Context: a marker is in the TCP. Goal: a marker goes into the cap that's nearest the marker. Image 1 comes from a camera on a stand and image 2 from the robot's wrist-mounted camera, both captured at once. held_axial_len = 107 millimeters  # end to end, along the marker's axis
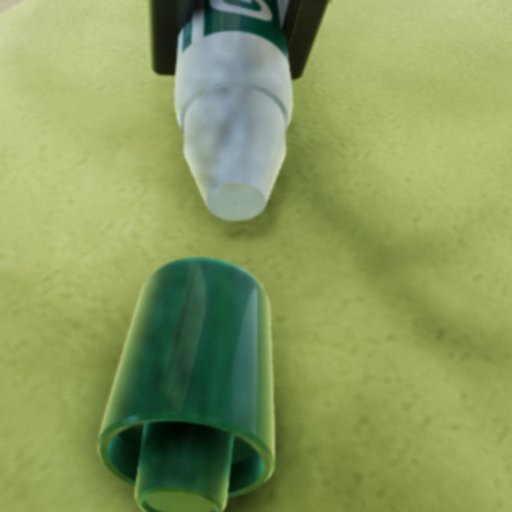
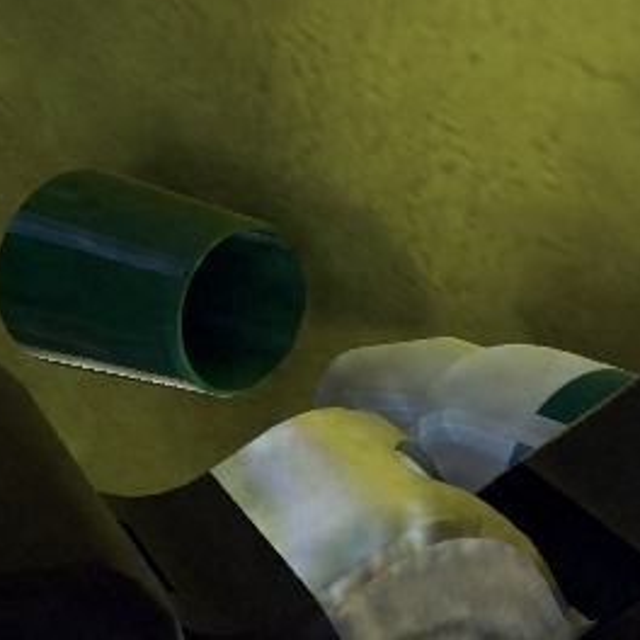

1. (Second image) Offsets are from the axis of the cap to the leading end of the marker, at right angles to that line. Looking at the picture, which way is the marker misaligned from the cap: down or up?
Down
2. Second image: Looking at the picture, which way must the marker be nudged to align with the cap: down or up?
Up
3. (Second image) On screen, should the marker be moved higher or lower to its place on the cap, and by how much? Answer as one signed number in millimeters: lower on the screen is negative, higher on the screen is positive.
+4.5 mm
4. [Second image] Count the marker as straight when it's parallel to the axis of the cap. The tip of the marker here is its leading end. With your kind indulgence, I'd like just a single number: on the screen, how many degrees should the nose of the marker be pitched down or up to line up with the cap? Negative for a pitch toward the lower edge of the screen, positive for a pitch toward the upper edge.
-3°
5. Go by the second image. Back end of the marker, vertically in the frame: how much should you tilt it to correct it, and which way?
3°, up
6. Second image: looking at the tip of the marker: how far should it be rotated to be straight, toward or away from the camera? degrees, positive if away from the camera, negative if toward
-9°
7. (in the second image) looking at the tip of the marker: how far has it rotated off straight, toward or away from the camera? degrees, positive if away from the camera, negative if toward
+9°
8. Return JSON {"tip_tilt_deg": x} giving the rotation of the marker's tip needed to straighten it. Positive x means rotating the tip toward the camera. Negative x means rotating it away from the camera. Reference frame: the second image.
{"tip_tilt_deg": 9}
